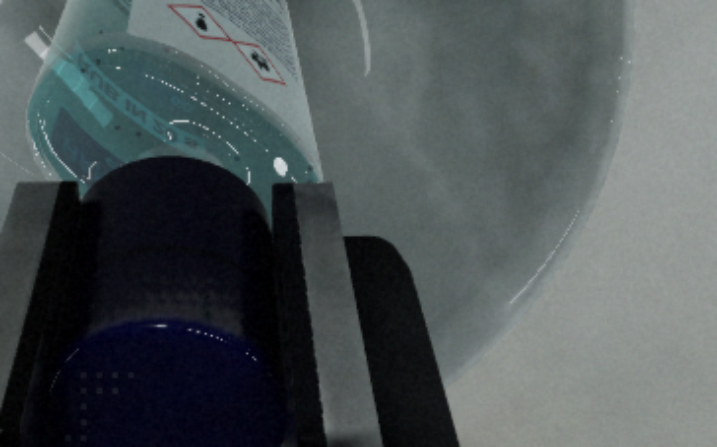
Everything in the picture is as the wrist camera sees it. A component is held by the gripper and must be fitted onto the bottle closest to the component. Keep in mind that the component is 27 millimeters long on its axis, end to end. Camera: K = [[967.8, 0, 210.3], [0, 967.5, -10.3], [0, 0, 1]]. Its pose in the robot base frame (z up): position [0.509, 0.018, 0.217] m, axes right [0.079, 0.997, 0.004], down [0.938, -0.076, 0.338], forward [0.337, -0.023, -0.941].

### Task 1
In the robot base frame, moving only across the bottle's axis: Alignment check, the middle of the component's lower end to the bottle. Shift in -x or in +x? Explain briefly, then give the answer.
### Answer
Move right ≈ 0.6 mm, along [0.14, 0.99, 0.00]
Move away from the camera ≈ 7.4 mm, along [0.99, -0.14, 0.00]
x: 0.6 × 0.14 + 7.4 × 0.99 = 7.4 mm
Final answer: +x

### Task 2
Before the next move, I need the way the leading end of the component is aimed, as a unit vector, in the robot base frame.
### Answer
[-0.11, 0.00, -0.99]

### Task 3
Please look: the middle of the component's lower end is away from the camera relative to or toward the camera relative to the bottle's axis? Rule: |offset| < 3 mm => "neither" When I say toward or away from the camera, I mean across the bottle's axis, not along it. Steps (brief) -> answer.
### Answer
Leading end at (171, 236), bottle at (178, 190)
Gap along the axis ≈ 22.5 mm
Pushed straight on, it lands at (176, 144)
Its miss has a component of 45.4 px toward the camera
Scale that way ≈ 6.16 px/mm
Offset = 45.4 / 6.16 = 7.4 mm
Final answer: Toward

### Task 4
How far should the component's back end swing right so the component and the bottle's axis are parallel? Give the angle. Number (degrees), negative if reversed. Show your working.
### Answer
Leading end at (171, 236)
20 mm back along its center line: (165, 368)
If it were straight, that would be at (164, 351)
The difference has a component of 2.1 px right
At about 9.95 px/mm, that's 2.1 / 9.95 = 0.2 mm
Its back end leans asin(0.2 / 20) = 1° that way, so its leading end points left
Final answer: -1

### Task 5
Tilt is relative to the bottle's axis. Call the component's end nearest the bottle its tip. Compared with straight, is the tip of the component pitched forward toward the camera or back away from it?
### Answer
The tip is pitched forward toward the camera.

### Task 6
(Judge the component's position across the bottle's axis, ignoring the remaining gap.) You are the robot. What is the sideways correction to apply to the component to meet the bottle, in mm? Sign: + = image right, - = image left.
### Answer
+0.6 mm

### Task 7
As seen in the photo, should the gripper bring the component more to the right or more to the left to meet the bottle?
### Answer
It should bring it more to the right.

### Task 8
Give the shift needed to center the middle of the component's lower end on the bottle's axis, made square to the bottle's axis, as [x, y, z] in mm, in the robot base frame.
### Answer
[7.4, -0.4, 0.0]

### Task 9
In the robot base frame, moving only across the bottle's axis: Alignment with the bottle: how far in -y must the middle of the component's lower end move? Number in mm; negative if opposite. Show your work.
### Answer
Move right ≈ 0.6 mm, along [0.14, 0.99, 0.00]
Move away from the camera ≈ 7.4 mm, along [0.99, -0.14, 0.00]
y: 0.6 × 0.99 + 7.4 × -0.14 = -0.4 mm
Final answer: 0.4

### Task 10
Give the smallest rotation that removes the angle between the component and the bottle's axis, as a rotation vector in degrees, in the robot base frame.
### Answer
[0, -6, 0]
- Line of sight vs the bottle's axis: 31 deg
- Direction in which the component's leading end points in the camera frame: [-0.01, -0.44, 0.90]
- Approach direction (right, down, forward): [0.00, -0.34, 0.94]
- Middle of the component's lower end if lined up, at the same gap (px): (173, 288)
